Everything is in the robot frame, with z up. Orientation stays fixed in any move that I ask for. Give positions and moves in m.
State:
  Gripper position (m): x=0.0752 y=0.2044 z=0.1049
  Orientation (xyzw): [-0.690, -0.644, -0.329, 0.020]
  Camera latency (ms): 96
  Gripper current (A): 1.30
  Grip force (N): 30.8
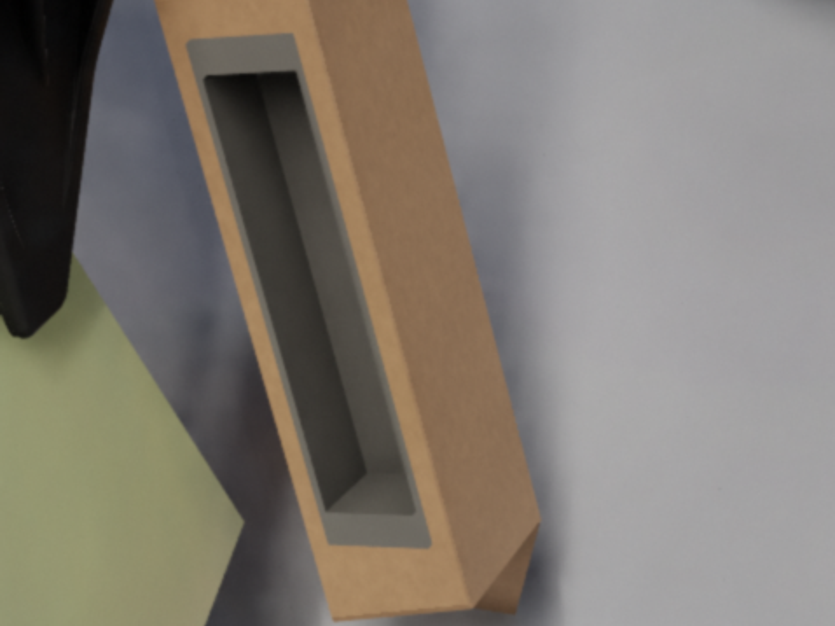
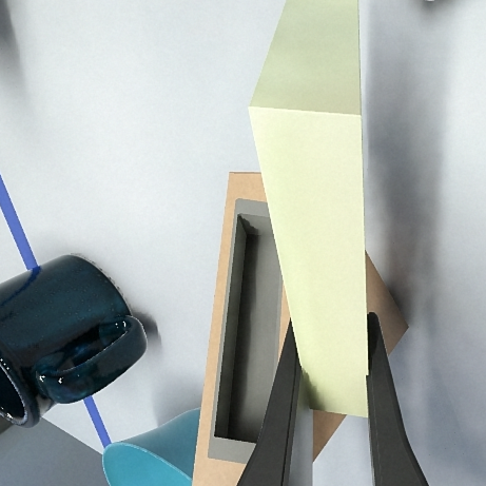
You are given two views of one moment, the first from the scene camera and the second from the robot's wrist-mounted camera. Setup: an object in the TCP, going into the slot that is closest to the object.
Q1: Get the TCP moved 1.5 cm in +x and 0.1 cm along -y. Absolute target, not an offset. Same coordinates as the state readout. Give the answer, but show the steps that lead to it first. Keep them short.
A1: Now at x=0.0752 y=0.2044 z=0.1049
Move by x=0.0150 y=-0.0010 z=0.0000
x: 0.0752 + 0.0150 = 0.0902
y: 0.2044 - 0.0010 = 0.2034
z: 0.1049 + 0.0000 = 0.1049
=> x=0.0902 y=0.2034 z=0.1049
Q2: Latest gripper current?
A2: 1.30 A
